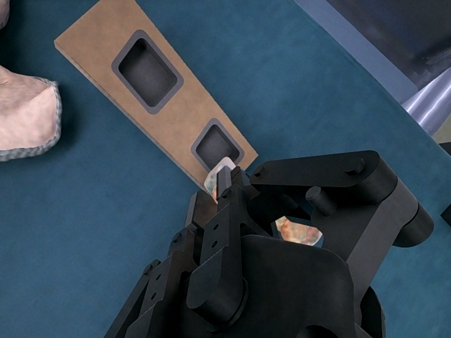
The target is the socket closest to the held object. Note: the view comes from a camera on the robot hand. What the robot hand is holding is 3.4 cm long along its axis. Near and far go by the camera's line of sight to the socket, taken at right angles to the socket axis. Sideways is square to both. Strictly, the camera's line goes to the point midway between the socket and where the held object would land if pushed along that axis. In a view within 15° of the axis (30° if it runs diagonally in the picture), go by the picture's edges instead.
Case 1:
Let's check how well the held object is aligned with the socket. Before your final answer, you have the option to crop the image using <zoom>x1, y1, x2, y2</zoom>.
<zoom>120, 70, 310, 260</zoom>
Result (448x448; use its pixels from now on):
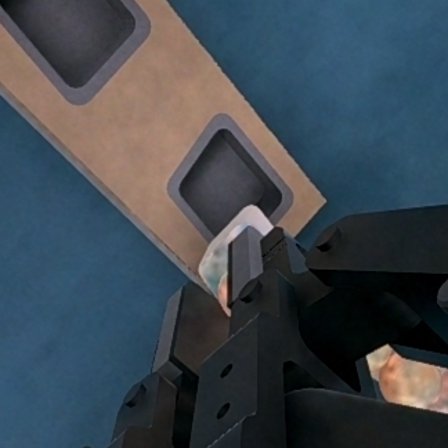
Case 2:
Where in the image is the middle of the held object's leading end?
[255, 260]
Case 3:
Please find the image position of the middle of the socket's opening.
[229, 193]
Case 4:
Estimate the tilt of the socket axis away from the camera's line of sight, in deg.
29°
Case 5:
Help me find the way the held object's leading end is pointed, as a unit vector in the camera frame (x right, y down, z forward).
[0.09, -0.28, 0.95]
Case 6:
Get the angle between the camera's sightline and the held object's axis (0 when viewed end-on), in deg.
19°
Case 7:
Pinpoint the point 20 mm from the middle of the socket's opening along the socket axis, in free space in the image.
[262, 208]
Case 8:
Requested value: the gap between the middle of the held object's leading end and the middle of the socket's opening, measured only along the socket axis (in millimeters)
9.3 mm
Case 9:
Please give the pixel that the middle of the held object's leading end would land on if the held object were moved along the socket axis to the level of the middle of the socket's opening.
[240, 251]
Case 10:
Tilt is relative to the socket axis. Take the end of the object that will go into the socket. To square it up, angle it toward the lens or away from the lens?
Toward the lens
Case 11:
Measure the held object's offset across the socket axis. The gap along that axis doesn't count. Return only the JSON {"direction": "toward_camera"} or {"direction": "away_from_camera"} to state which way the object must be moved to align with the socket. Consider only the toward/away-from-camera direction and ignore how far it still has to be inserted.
{"direction": "toward_camera"}
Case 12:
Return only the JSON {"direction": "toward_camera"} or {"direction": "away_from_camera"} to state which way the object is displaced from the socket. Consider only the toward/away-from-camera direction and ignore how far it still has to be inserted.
{"direction": "away_from_camera"}
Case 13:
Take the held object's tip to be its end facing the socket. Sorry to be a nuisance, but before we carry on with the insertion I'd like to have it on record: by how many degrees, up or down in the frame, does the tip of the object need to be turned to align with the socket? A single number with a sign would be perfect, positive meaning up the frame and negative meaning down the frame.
-17°
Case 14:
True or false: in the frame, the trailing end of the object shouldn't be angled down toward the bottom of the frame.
True
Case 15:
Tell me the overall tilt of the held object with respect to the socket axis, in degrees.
33°
